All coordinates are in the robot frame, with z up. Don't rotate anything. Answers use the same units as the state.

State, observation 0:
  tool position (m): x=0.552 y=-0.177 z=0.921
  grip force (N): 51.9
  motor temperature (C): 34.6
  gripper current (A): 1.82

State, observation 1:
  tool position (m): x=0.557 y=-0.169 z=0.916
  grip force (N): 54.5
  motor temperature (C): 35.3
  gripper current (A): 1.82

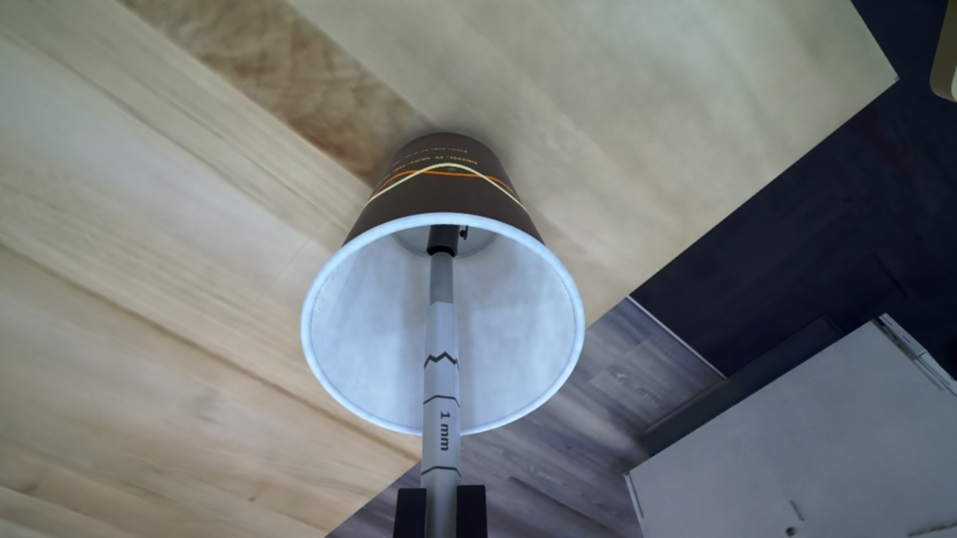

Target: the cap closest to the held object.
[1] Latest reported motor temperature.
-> 35.3 C
